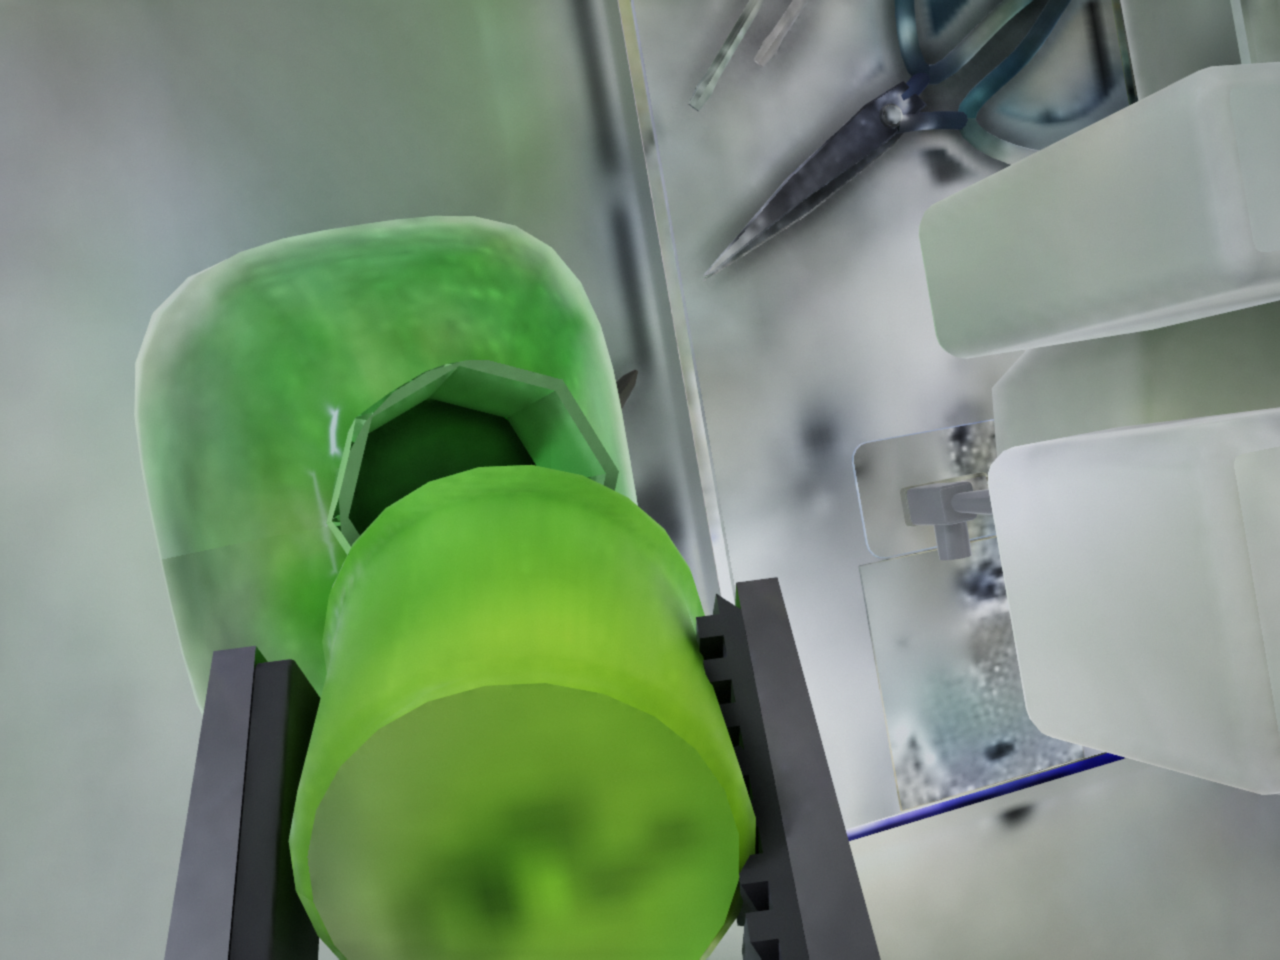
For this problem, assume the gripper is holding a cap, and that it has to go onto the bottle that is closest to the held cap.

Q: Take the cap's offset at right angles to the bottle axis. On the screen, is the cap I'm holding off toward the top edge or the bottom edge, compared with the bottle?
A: bottom

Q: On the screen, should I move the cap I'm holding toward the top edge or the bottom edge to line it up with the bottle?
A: top

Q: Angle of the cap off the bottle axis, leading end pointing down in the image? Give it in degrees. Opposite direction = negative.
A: -21

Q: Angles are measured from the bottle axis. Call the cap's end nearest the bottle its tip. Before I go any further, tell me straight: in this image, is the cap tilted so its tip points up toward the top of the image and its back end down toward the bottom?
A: Yes

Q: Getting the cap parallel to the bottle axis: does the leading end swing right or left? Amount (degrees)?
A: Left, 13°

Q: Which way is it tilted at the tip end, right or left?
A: right
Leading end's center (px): [518, 638]
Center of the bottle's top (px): [482, 494]
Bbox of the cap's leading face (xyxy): [328, 463, 703, 798]
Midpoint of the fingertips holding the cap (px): [508, 658]
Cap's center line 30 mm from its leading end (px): [501, 823]
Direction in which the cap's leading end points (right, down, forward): [-0.06, -0.32, 0.95]
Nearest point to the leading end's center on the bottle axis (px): [497, 491]
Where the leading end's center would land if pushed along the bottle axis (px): [501, 630]
